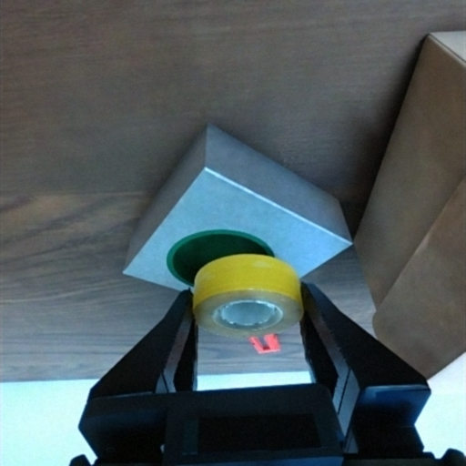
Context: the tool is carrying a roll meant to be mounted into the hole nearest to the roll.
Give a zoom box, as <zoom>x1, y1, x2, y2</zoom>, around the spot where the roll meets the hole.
<zoom>150, 160, 380, 390</zoom>
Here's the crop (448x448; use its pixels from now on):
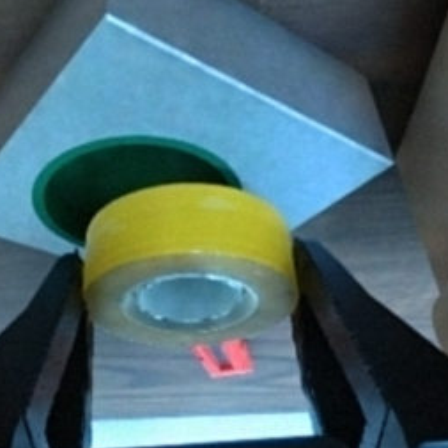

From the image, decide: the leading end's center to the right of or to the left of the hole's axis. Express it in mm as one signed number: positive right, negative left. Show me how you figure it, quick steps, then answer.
Leading end at (187, 240), hole at (138, 203)
Gap along the axis ≈ 16.6 mm
Pushed straight in, it lands at (184, 190)
Its miss has a component of 46.5 px right
Scale that way ≈ 3.4 px/mm
Offset = 46.5 / 3.4 = 13.7 mm
Final answer: 13.7

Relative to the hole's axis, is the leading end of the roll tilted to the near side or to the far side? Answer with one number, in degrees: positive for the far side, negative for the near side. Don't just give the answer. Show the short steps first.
If it were straight, the roll would be seen about 59° from end-on
It's seen about 60° from end-on
Its tail end leans 60 - 59 = 1° to the far side, so its leading end points to the near side
Final answer: -1

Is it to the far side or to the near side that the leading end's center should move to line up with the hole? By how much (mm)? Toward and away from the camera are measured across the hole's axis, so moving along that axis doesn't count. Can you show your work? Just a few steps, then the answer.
Leading end at (187, 240), hole at (138, 203)
Gap along the axis ≈ 16.6 mm
Pushed straight in, it lands at (184, 190)
Its miss has a component of 11.5 px to the near side
Scale that way ≈ 1.97 px/mm
Offset = 11.5 / 1.97 = 5.8 mm
Final answer: Far side, 5.8 mm

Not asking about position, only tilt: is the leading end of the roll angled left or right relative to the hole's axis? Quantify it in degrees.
Right, 1°
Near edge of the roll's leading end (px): (189, 182)
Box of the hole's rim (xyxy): [43, 143, 231, 251]
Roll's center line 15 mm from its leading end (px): (189, 291)
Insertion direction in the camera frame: [-0.02, -0.76, 0.64]
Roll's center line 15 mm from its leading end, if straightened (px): (190, 290)
